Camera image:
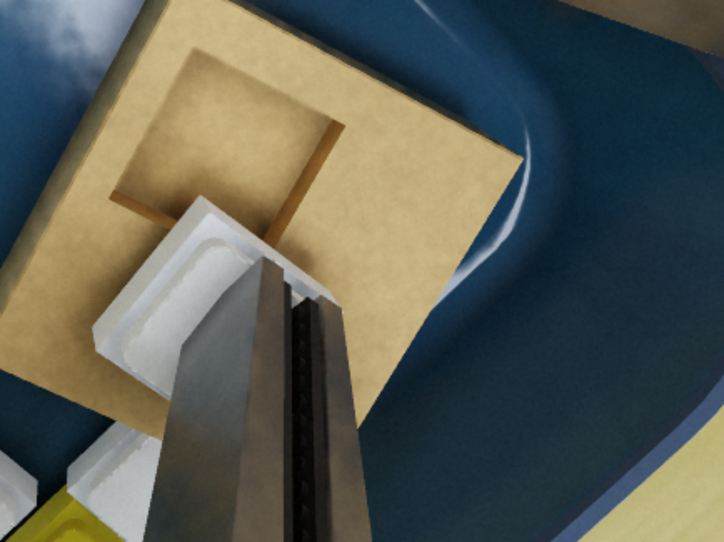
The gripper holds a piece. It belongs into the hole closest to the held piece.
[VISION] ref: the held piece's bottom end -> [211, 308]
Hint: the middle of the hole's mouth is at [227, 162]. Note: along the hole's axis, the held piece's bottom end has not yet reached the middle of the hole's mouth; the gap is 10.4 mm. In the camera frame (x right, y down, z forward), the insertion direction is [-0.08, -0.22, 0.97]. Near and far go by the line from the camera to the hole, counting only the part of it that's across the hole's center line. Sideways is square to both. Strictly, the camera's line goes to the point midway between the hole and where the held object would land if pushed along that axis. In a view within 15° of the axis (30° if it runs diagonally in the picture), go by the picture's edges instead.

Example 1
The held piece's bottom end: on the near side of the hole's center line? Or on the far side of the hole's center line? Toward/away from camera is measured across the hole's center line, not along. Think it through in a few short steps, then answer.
Leading end at [211, 308], hole at [227, 162]
Gap along the axis ≈ 10.4 mm
Pushed straight in, it lands at [204, 285]
Its miss has a component of 106.5 px to the far side
Scale that way ≈ 4.98 px/mm
Offset = 106.5 / 4.98 = 21.4 mm
Answer: far side

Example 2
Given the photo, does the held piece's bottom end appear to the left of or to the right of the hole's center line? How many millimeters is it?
12.6 mm left

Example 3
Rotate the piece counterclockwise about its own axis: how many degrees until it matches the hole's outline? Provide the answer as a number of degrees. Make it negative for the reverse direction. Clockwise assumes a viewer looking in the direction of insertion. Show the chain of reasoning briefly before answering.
Across its leading end, its midline runs from [158, 373] to [265, 243]
Matched to the hole, that would run from [171, 380] to [253, 235]
So it's rolled about 10° clockwise
Answer: 10

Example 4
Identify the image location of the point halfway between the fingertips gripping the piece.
[261, 330]

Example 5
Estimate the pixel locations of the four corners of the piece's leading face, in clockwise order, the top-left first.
[199, 193], [329, 290], [222, 417], [91, 327]

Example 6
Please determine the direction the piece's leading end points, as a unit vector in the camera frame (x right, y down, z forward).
[-0.12, -0.21, 0.97]
